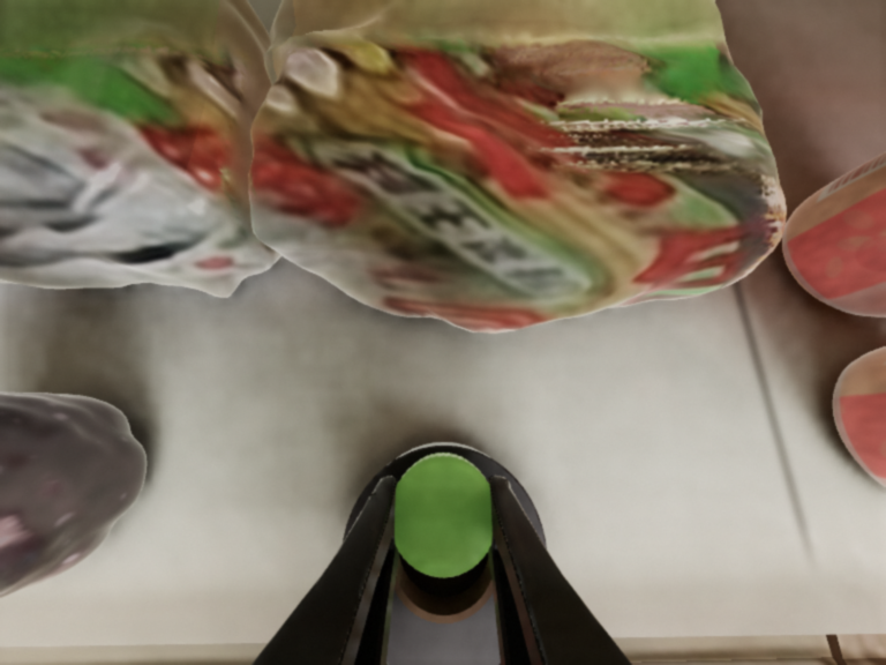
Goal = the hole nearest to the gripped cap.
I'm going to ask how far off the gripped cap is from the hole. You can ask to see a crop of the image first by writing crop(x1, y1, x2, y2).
crop(290, 335, 620, 665)
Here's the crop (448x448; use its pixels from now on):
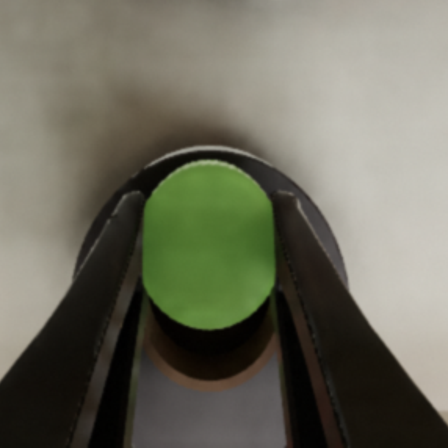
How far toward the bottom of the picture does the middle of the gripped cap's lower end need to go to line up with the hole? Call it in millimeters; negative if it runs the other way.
16
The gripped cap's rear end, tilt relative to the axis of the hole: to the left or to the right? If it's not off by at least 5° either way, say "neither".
neither
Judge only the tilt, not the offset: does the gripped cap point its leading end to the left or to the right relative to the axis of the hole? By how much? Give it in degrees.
0°
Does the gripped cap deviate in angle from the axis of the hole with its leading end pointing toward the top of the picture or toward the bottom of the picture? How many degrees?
Down, 3°
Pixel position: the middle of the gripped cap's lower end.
[208, 227]
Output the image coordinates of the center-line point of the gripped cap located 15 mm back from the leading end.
[208, 240]
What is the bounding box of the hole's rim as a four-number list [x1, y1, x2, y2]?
[141, 223, 278, 380]
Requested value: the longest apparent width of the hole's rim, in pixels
158 px
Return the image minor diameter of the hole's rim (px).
137 px
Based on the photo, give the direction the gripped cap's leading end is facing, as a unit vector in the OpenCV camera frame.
[0.00, 0.32, 0.95]
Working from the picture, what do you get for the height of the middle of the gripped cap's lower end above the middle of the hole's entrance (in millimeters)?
5 mm
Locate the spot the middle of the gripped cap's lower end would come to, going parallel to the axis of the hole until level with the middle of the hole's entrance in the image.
[208, 222]
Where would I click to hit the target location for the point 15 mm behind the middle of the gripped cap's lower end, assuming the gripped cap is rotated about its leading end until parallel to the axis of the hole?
[209, 244]
